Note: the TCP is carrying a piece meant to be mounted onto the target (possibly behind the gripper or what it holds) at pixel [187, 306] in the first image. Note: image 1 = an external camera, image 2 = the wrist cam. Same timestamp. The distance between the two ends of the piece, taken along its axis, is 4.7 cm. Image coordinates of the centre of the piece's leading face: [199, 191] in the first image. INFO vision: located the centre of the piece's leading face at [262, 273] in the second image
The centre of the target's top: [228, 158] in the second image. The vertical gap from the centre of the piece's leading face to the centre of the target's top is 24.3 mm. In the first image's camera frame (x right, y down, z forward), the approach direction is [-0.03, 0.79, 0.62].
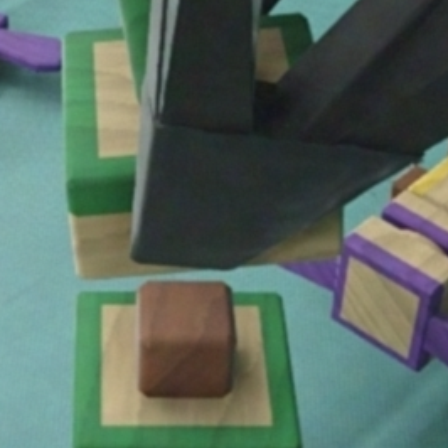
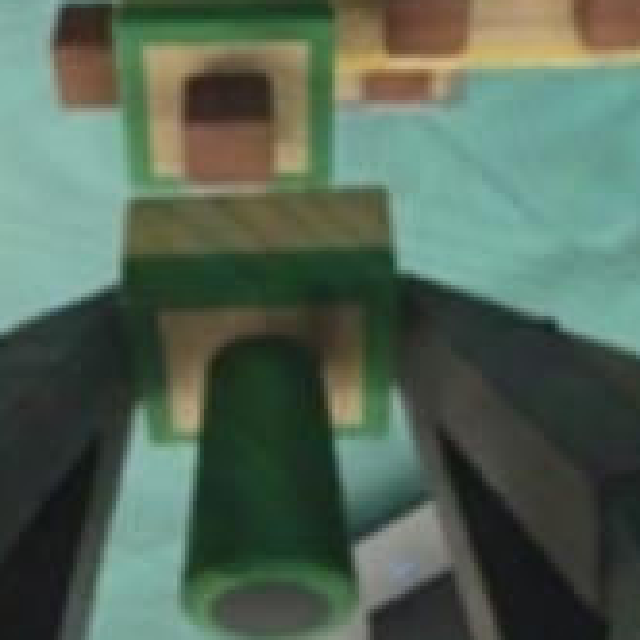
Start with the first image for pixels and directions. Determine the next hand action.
Tilt the piece's rear end 5.3 degrees right, pivoting on its leading end. Move the piece 1 mm left and 4 mm farther from the camera. Then push it straight on.
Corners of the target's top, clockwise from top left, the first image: [140, 274], [229, 275], [236, 339], [142, 339]
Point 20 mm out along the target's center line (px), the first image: [194, 195]
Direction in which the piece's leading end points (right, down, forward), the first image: [0.07, 0.79, 0.62]
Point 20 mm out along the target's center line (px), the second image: [228, 252]
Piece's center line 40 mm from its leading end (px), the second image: [268, 550]
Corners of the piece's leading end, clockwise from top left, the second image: [123, 190], [389, 178], [382, 345], [152, 354]
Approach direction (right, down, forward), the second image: [0.00, -0.69, 0.73]
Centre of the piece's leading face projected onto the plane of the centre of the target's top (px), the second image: [258, 156]
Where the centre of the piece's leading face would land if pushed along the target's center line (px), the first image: [190, 328]
